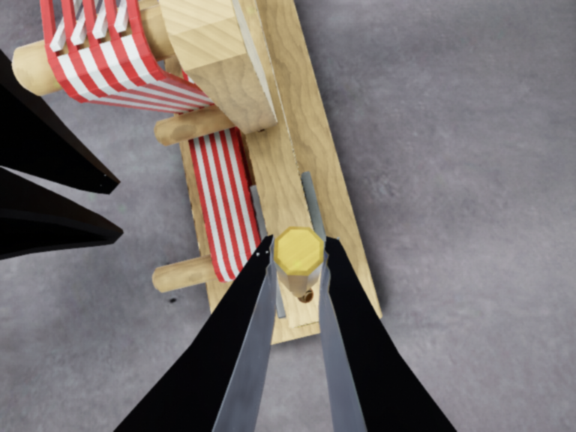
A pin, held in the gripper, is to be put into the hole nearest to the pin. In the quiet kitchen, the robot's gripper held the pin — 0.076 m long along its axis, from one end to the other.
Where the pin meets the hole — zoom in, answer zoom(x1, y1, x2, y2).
zoom(240, 250, 340, 350)
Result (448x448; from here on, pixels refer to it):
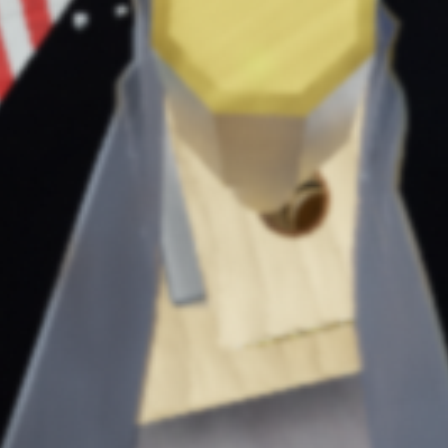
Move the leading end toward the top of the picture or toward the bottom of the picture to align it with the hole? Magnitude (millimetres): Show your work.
Leading end at [264, 180], hole at [292, 198]
Gap along the axis ≈ 32.2 mm
Pushed straight in, it lands at [293, 201]
Its miss has a component of 3.1 px toward the bottom of the picture
Scale that way ≈ 9.8 px/mm
Offset = 3.1 / 9.8 = 0.3 mm
=> up, 0.3 mm
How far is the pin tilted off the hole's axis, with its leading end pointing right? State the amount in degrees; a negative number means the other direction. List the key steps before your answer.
Leading end at [264, 180]
50 mm back along its center line: [263, 84]
If it were straight, that would be at [190, 126]
The difference has a component of 72.8 px right
At about 15.68 px/mm, that's 72.8 / 15.68 = 4.6 mm
Its rear end leans asin(4.6 / 50) = 5° that way, so its leading end points left
=> -5
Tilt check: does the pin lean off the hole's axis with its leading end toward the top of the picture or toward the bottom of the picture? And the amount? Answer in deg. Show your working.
Leading end at [264, 180]
50 mm back along its center line: [263, 84]
If it were straight, that would be at [190, 126]
The difference has a component of 41.5 px toward the top of the picture
At about 15.7 px/mm, that's 41.5 / 15.7 = 2.6 mm
Its rear end leans asin(2.6 / 50) = 3° that way, so its leading end points toward the bottom of the picture
=> down, 3 deg
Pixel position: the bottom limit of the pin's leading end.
[264, 214]
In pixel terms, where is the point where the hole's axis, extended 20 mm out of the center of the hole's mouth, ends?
[275, 185]
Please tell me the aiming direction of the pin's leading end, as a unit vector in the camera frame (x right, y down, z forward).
[0.02, 0.28, 0.96]
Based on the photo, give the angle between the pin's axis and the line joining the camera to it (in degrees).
7 deg
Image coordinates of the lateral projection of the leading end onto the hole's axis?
[263, 176]
